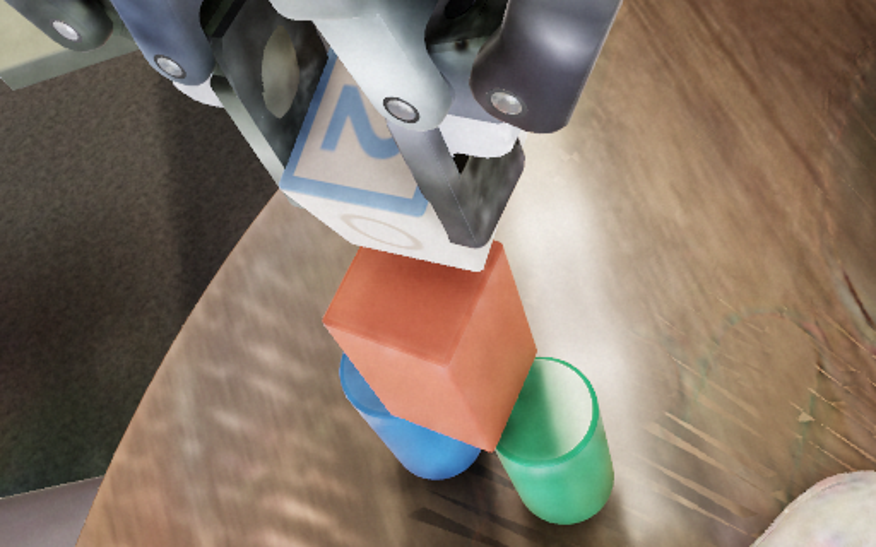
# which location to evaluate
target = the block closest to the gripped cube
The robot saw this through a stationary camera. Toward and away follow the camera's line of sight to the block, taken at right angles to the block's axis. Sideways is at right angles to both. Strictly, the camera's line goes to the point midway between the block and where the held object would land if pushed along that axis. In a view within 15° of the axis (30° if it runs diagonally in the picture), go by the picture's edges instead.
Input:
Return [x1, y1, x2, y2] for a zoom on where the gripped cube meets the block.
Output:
[160, 0, 650, 490]
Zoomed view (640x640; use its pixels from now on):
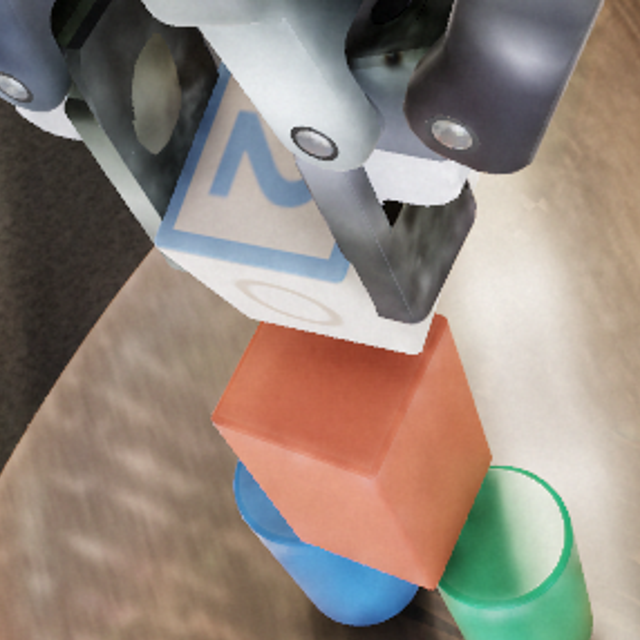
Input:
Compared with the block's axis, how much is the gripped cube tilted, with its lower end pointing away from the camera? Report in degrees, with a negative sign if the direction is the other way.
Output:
2
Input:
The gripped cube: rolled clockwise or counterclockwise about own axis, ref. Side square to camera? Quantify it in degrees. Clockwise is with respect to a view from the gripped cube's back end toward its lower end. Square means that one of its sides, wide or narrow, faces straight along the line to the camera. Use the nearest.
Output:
Counterclockwise, 30 deg
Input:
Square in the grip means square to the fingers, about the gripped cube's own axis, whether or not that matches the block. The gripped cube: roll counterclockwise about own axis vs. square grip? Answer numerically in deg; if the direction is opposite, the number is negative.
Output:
1
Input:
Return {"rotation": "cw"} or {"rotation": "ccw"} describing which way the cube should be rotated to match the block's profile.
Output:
{"rotation": "cw"}
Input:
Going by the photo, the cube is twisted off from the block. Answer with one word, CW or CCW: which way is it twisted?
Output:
CCW
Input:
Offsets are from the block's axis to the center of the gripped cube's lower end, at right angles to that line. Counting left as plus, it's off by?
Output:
-13.0 mm
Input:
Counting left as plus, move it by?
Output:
13.0 mm
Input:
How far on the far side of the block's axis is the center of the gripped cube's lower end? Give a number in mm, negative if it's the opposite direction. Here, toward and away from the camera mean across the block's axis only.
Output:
9.3
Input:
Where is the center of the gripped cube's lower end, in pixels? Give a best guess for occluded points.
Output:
[363, 246]
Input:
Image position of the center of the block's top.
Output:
[327, 366]
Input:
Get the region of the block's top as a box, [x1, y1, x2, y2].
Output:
[205, 264, 450, 479]
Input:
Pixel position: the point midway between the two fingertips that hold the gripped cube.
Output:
[321, 242]
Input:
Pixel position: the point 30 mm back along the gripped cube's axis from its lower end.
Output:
[280, 161]
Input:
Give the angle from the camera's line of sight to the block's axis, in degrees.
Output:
29 deg
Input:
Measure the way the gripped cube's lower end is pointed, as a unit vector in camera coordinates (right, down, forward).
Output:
[0.38, 0.31, 0.87]
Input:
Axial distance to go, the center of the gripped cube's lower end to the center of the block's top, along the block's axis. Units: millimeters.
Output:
13.0 mm
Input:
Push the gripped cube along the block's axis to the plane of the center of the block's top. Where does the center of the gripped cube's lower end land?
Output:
[380, 287]
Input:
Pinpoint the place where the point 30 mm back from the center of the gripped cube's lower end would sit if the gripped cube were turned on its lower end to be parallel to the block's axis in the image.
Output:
[317, 132]
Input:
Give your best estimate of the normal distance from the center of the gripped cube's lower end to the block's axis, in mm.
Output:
16.0 mm
